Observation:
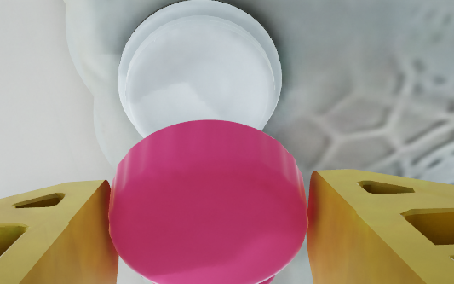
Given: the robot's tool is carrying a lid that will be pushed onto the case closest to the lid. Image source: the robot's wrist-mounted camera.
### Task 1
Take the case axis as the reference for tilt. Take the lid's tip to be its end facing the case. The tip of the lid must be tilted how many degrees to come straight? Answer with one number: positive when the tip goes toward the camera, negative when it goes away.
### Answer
-8.2°
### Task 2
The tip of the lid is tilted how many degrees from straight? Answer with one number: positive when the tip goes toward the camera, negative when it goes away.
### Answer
+8.2°
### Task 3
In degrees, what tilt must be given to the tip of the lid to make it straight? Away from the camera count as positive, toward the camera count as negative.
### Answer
+8.2°
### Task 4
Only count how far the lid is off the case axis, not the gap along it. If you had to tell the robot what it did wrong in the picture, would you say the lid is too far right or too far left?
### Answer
I'd say it's too far right.
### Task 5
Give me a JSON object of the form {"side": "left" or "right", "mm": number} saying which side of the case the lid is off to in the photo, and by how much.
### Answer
{"side": "right", "mm": 0.6}
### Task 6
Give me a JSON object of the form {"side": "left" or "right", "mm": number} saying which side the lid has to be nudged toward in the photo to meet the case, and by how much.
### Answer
{"side": "left", "mm": 0.6}
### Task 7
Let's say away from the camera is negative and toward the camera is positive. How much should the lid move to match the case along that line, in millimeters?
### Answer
+5.0 mm
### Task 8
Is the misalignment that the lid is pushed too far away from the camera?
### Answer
Yes
